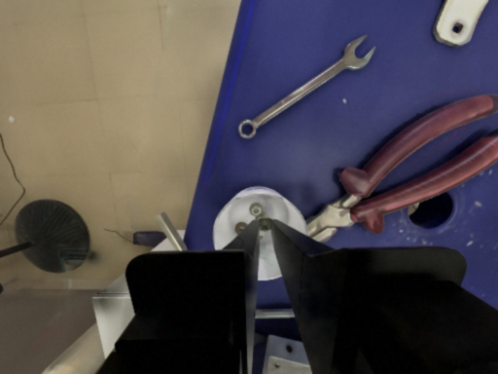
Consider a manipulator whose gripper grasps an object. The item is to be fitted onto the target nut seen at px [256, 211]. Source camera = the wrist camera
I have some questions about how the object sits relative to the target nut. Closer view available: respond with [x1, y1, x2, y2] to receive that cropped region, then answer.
[230, 170, 330, 270]
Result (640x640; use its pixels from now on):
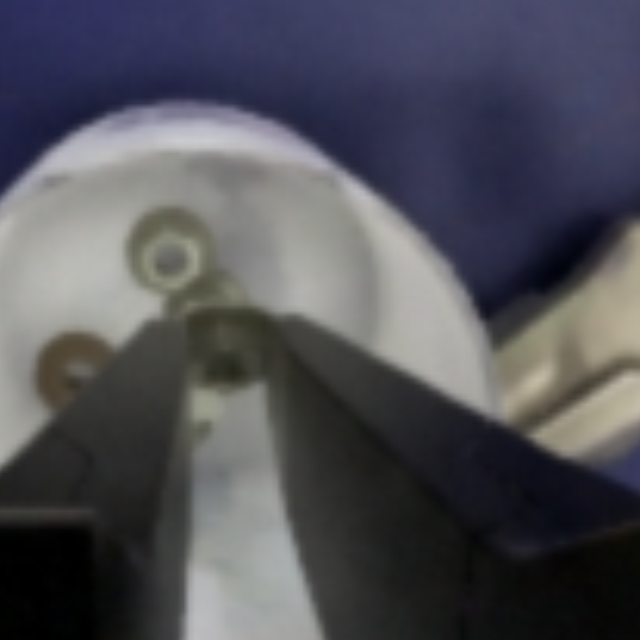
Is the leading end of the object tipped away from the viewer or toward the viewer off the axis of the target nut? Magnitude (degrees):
Unclear from this view: probably between 69° toward and 28° toward. I'd look again from closer, or from another side.
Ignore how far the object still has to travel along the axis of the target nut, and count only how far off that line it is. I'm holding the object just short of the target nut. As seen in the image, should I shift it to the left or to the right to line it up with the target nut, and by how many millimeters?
To the left, 5.9 mm
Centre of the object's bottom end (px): (221, 332)
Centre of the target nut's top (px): (170, 261)
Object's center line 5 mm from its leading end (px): (225, 371)
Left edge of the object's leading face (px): (162, 336)
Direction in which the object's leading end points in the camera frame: [-0.01, -0.71, 0.70]
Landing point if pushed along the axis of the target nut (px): (209, 254)
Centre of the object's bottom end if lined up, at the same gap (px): (172, 340)
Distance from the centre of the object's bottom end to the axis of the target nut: 5.9 mm
